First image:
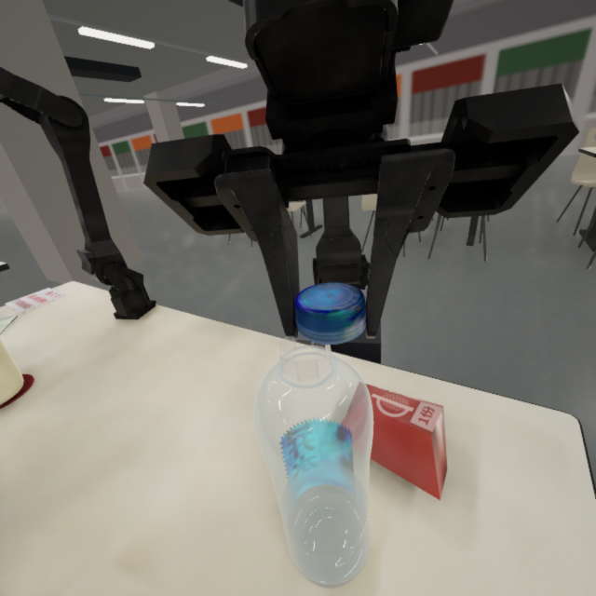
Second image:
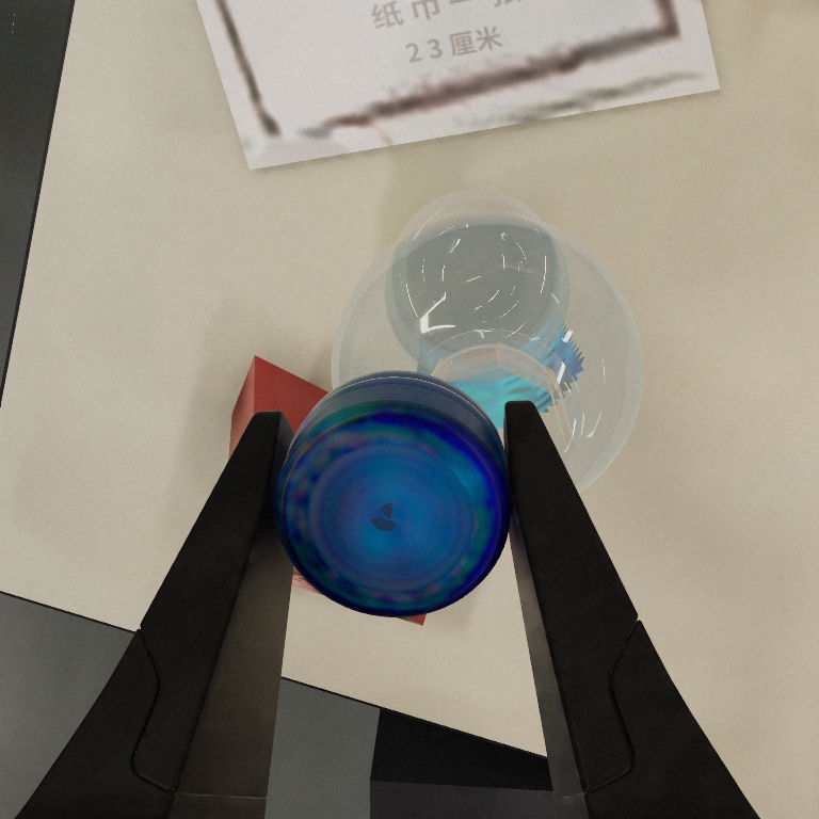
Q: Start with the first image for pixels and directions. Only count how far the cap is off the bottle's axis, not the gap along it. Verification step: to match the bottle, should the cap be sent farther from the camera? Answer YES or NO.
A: YES
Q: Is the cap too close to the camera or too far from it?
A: Too close
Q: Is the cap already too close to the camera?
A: Yes
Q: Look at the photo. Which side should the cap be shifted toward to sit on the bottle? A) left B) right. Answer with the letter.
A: A
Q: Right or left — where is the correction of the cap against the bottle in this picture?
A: Left
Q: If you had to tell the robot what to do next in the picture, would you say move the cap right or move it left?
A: I'd say move it left.
